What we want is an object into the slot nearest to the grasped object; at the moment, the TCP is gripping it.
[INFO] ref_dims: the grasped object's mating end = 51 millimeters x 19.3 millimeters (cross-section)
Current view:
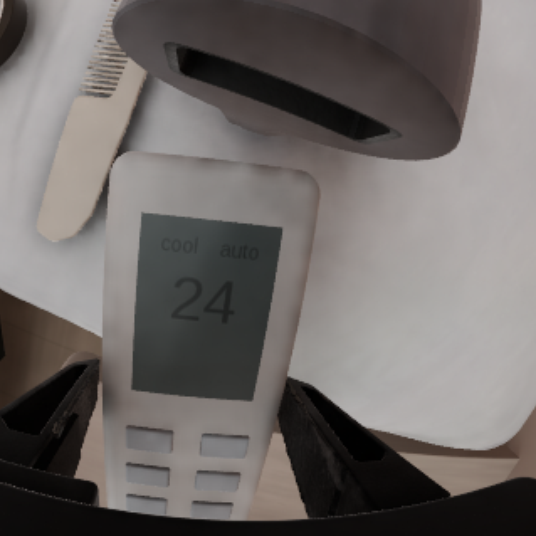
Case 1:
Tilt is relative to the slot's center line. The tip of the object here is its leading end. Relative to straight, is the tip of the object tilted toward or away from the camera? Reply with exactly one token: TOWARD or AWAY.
TOWARD
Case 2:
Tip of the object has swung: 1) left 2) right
1
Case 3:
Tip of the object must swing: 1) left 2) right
2
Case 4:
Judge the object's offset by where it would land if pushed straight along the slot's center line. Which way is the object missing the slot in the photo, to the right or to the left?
It's missing it to the left.
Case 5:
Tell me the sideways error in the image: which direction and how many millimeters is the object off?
Left, 10 mm
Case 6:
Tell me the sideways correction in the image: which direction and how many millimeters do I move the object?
Right, 10 mm
